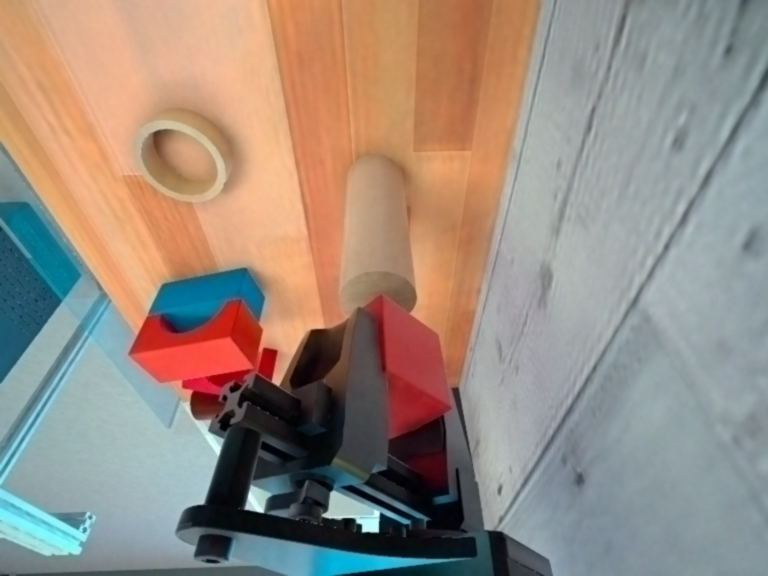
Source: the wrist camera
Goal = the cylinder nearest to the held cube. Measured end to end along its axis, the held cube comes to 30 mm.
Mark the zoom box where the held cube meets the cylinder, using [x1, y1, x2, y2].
[290, 230, 480, 420]
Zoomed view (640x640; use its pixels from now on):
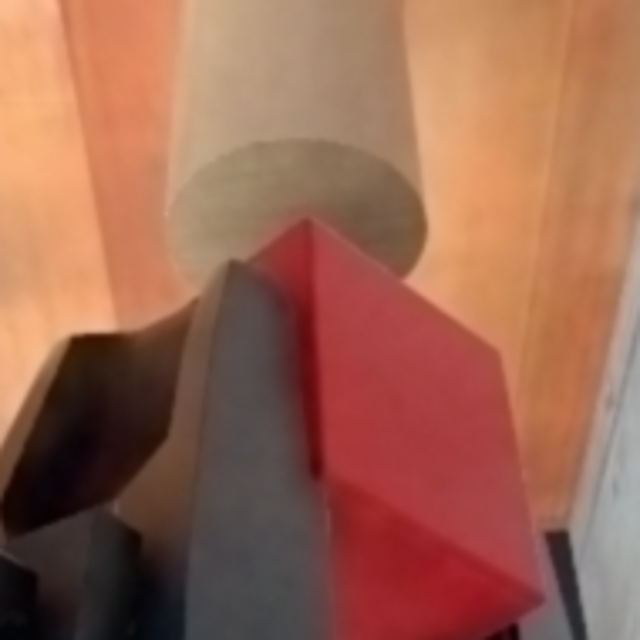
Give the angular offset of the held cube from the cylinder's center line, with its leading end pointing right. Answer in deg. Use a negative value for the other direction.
-1
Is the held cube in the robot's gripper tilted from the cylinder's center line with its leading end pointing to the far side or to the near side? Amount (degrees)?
Far side, 2 deg
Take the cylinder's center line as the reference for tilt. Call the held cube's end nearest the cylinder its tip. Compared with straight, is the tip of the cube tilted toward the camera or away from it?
The tip is tilted 2° away from the camera.
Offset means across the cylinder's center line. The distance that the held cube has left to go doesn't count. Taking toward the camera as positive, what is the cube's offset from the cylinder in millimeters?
-3.5 mm
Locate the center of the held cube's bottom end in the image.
(305, 354)
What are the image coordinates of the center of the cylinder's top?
(296, 235)
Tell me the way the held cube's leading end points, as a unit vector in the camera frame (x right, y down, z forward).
[-0.04, -0.67, 0.74]
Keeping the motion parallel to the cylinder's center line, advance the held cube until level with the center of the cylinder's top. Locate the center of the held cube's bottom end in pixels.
(303, 257)
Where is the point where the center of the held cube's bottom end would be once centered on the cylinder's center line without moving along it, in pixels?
(298, 333)
